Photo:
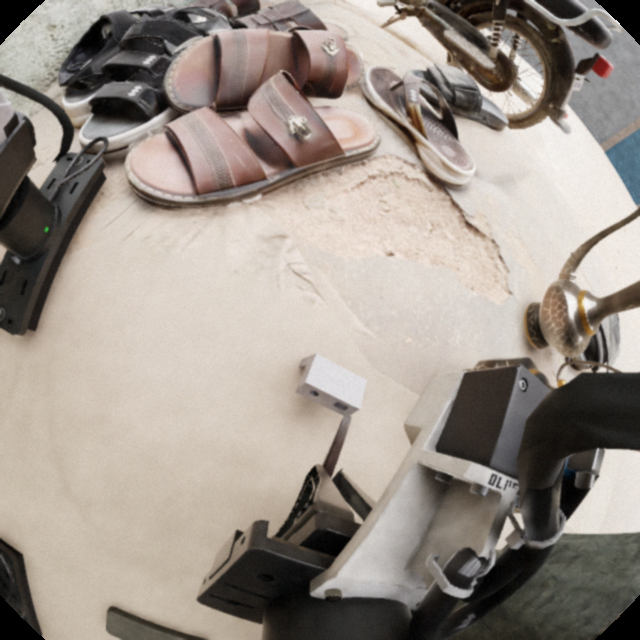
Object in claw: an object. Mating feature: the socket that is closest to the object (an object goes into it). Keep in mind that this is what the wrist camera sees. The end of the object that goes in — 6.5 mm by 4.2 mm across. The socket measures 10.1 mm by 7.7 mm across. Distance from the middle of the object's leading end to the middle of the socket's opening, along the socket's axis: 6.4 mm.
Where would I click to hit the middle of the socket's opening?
(340, 406)
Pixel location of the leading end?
(348, 415)
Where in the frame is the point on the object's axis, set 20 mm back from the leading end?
(338, 441)
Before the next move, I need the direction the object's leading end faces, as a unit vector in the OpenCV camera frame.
[0.37, -0.78, 0.51]
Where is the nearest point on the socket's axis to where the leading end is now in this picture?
(338, 413)
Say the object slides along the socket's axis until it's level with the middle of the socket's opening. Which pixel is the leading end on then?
(350, 407)
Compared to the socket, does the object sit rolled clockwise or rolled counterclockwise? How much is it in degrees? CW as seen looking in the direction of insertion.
Hard to tell from this view: probably between 23° clockwise and 27° counterclockwise. I'd look again from closer, or from another side.
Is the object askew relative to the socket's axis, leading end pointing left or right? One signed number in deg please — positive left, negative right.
-5
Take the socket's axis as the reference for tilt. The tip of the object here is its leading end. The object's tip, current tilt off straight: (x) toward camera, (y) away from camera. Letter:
x
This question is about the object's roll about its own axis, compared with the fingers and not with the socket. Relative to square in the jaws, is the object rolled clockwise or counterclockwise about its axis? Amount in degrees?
Unclear from this view: probably between 8° clockwise and 42° counterclockwise. I'd look again from closer, or from another side.
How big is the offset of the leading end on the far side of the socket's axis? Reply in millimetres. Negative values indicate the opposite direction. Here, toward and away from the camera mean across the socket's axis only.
-1.8
